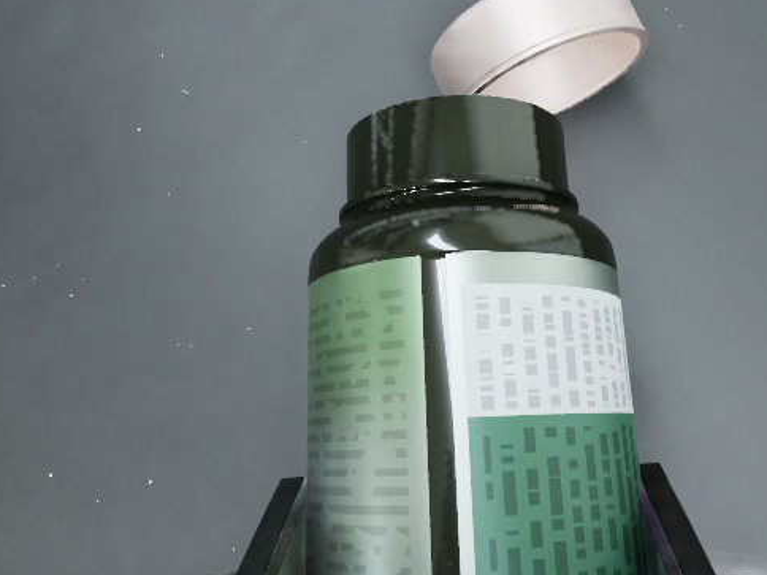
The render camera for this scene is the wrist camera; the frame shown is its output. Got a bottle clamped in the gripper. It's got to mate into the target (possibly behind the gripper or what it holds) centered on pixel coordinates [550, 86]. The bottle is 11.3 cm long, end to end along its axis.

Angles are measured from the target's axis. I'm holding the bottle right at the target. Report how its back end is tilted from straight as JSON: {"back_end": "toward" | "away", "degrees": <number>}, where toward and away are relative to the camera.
{"back_end": "toward", "degrees": 7}
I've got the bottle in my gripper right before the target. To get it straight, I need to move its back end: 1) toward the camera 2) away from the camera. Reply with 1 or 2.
2
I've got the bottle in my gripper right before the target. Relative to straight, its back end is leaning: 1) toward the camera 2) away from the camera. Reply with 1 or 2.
1
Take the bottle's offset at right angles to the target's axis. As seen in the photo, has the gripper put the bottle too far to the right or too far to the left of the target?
It has put it too far to the left.
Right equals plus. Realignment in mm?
26 mm
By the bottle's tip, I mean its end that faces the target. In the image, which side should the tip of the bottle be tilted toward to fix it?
Left
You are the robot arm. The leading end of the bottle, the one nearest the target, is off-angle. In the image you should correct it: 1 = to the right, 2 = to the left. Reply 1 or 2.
2
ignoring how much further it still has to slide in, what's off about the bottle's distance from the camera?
it's too close
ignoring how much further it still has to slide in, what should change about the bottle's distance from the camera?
make it farther
